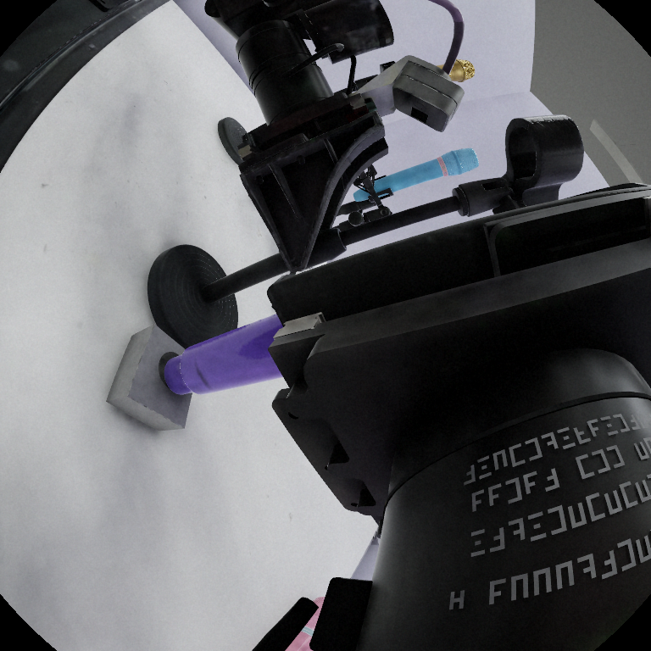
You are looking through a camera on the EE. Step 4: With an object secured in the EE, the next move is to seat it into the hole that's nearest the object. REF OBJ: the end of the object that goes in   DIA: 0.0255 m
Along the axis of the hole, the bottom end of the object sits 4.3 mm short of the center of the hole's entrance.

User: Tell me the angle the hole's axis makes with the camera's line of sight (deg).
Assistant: 41°

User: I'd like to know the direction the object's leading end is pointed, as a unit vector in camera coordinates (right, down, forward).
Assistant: [-0.91, 0.28, 0.30]

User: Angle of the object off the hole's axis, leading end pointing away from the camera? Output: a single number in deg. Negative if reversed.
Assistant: 0

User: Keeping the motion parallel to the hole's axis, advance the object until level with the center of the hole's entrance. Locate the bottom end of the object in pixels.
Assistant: (173, 377)

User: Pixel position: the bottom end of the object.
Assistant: (177, 376)

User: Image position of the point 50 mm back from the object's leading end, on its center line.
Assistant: (233, 359)

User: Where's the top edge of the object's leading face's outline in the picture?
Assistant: (172, 358)

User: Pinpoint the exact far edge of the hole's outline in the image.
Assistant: (186, 367)

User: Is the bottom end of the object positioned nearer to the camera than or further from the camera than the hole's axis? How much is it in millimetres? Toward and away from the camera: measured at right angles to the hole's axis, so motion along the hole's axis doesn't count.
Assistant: nearer, 1.6 mm

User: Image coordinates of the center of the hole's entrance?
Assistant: (173, 370)

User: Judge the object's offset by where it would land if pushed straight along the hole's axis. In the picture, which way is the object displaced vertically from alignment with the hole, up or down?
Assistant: Down

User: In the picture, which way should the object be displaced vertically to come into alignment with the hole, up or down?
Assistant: Up

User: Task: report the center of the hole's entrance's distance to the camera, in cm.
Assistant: 20.8 cm

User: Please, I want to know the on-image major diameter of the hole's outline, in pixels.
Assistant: 39 px

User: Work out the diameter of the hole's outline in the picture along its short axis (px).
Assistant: 28 px
